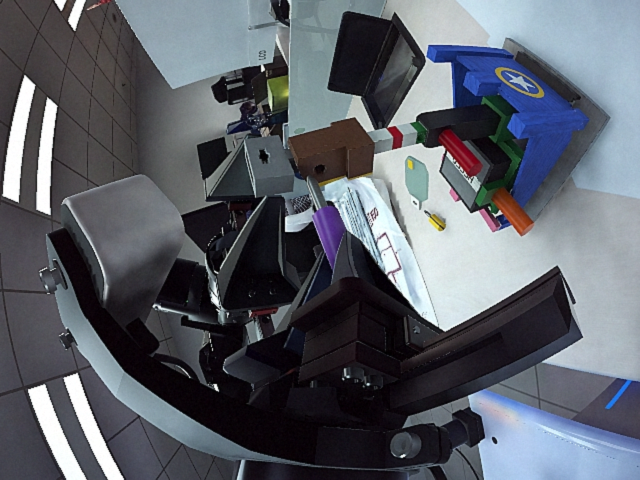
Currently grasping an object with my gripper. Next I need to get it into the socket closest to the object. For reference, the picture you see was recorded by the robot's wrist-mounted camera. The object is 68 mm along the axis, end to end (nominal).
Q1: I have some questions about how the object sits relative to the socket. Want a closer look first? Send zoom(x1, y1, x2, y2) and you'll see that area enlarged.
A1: zoom(250, 130, 350, 230)
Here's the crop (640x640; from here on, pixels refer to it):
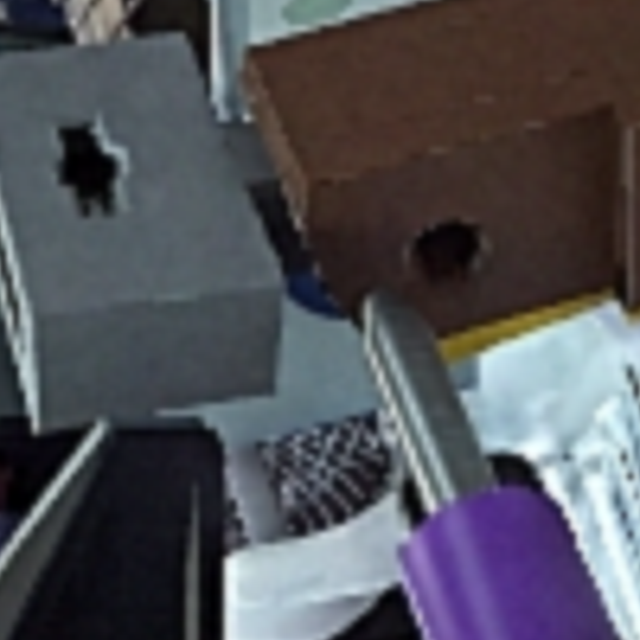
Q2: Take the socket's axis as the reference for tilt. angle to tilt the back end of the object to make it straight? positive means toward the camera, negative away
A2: +4.2°
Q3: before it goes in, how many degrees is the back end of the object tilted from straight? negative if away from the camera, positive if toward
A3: -4.2°
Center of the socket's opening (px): (446, 254)
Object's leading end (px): (379, 300)
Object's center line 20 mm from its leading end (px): (444, 454)
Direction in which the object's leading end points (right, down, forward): [-0.32, -0.83, 0.46]
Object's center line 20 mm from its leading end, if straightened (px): (444, 443)
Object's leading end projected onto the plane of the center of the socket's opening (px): (367, 272)
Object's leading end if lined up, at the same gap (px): (459, 281)
